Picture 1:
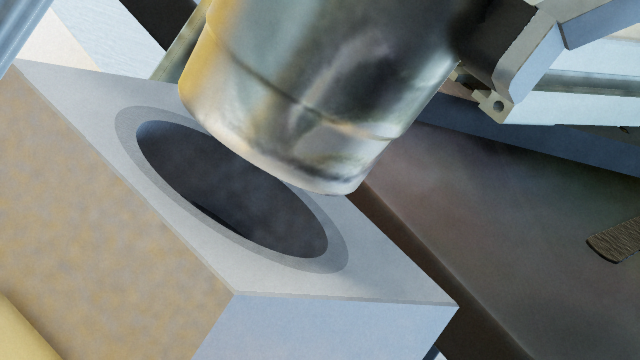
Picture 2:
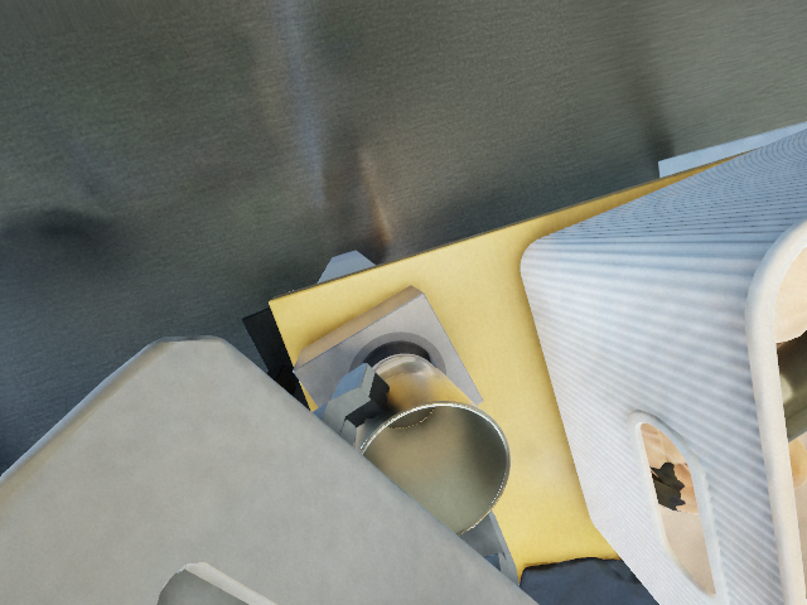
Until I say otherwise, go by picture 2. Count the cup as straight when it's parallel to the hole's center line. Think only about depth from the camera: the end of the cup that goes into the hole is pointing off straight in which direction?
Toward the camera
